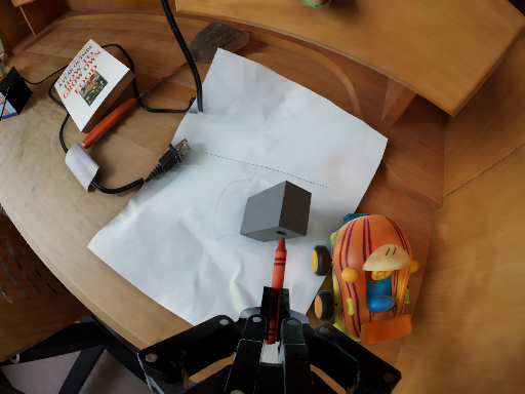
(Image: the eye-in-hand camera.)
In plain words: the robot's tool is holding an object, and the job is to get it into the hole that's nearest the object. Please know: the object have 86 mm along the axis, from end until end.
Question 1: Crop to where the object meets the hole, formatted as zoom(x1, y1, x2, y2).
zoom(230, 190, 340, 300)
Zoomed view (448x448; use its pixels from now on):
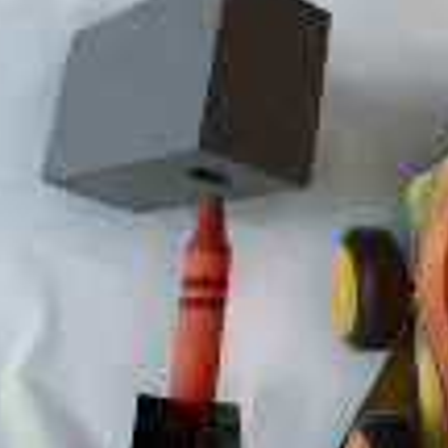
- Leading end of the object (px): [214, 194]
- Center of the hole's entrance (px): [214, 177]
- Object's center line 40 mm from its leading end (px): [192, 396]
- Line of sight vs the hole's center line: 75°
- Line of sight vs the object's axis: 78°
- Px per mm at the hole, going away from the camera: 1.4
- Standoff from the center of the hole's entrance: 1 mm
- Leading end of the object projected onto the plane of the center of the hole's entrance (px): [215, 188]
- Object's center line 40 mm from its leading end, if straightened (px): [179, 394]
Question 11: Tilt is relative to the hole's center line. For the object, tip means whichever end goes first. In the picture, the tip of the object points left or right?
left
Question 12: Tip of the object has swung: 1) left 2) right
1
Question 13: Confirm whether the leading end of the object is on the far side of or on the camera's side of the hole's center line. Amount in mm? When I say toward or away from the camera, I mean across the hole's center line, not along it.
Unclear from this view: somewhere between 4 mm to the far side and 17 mm to the far side. A closer look or another angle would help.
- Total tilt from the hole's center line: 4°
